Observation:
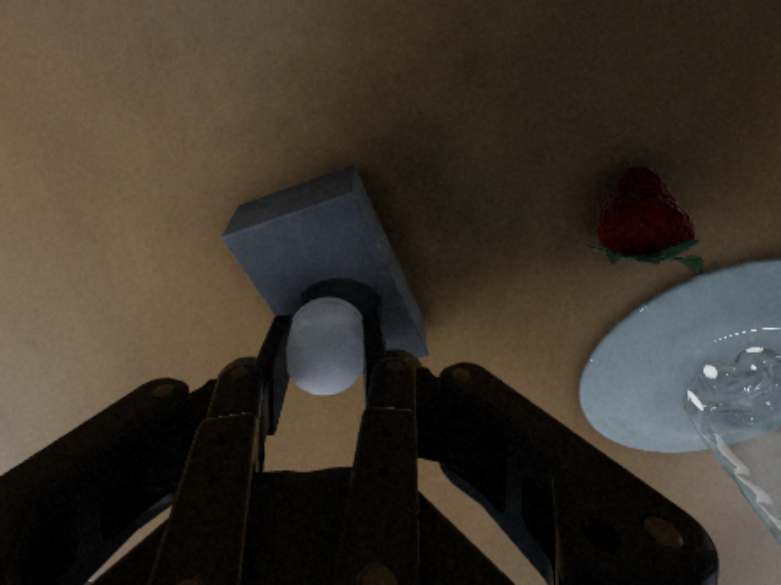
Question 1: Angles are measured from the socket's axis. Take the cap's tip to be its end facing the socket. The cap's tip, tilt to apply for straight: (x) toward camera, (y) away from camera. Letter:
x

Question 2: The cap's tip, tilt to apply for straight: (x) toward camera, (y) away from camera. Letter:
x

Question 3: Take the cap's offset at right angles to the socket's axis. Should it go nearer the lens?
Yes

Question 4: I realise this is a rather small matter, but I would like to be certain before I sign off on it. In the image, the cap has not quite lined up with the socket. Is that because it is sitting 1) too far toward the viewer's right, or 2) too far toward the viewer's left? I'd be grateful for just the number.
2
